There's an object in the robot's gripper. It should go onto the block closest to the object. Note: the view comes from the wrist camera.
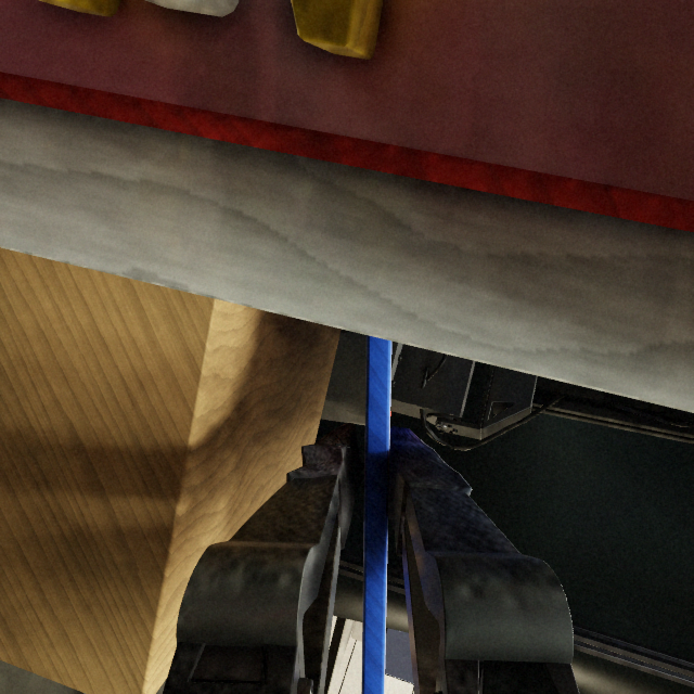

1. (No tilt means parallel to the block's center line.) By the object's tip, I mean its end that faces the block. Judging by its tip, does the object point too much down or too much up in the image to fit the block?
down
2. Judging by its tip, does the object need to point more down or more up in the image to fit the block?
up
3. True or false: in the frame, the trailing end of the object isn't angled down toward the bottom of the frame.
True
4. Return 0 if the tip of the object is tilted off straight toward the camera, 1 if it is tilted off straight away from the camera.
0
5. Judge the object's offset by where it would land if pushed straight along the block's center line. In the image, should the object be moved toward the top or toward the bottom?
Bottom
